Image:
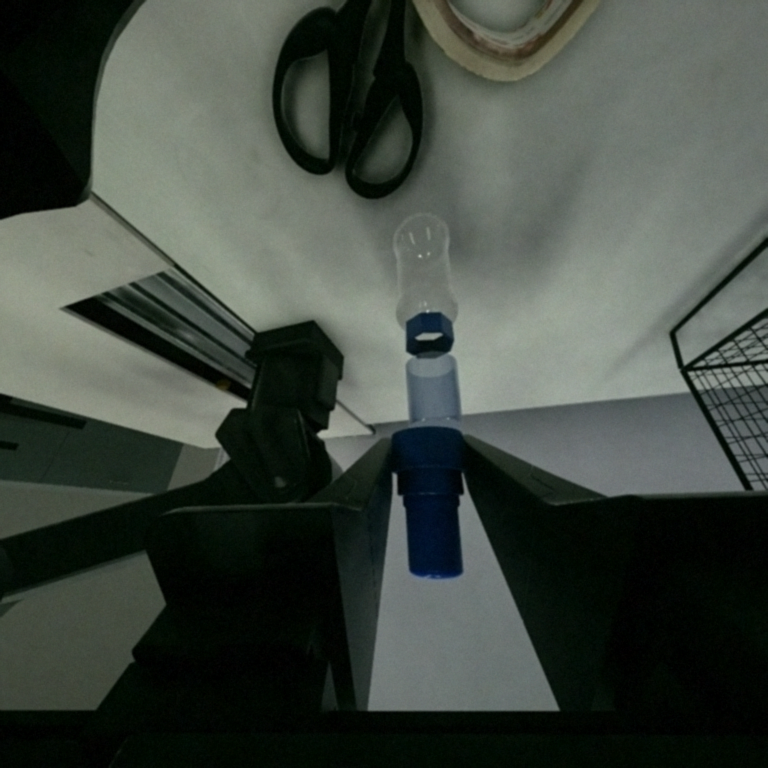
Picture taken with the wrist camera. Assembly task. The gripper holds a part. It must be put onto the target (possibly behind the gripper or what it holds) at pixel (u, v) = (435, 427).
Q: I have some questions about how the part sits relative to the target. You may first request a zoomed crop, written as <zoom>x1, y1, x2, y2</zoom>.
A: <zoom>310, 360, 540, 590</zoom>
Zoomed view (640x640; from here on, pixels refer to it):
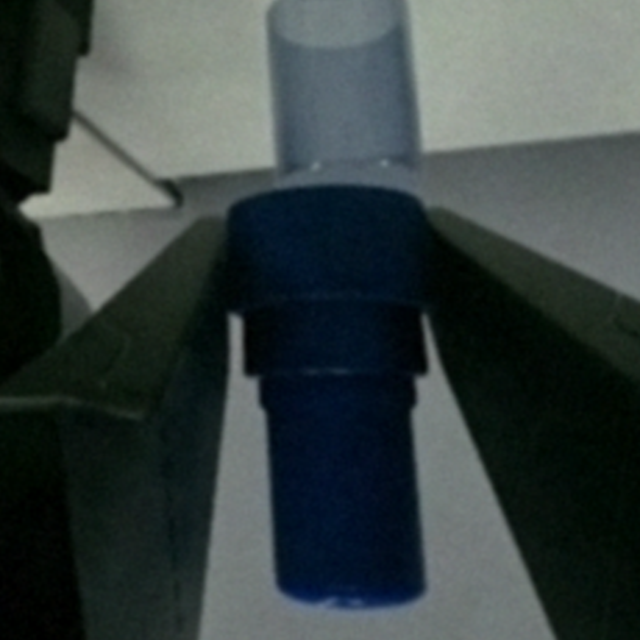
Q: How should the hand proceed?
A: Shift the part 4.0 mm right and 1.6 mm closer to the camera. Then guide it straight on.
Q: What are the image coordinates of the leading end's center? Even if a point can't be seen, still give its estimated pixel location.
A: [323, 210]
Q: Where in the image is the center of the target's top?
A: [349, 187]
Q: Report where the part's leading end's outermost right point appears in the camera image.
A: [424, 206]
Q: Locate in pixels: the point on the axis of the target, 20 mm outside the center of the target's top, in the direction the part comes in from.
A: [361, 336]
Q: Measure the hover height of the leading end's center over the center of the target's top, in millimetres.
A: 2.8 mm
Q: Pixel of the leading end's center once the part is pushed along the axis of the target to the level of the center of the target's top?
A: [321, 192]
